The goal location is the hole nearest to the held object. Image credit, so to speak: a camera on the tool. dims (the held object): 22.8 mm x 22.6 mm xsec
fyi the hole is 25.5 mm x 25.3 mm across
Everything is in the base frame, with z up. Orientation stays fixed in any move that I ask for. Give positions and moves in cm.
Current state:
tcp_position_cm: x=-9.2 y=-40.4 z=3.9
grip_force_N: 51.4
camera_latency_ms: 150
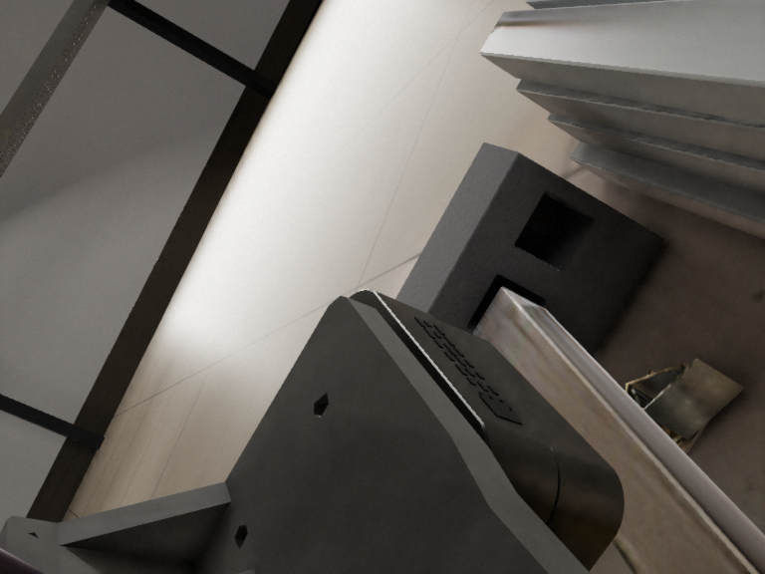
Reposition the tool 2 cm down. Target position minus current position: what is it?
x=0.0 y=0.0 z=-2.0

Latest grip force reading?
51.4 N
